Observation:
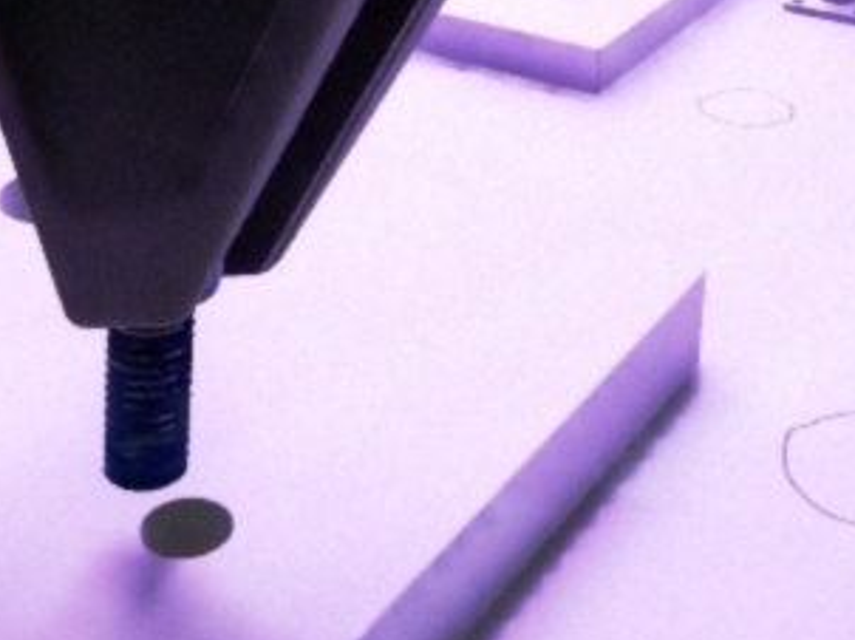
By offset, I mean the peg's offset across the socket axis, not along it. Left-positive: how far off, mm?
4 mm
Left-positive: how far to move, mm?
-4 mm
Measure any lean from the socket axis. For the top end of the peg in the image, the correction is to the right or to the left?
left
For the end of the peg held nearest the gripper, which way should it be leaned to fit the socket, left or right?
left
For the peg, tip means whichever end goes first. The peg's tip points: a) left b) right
a
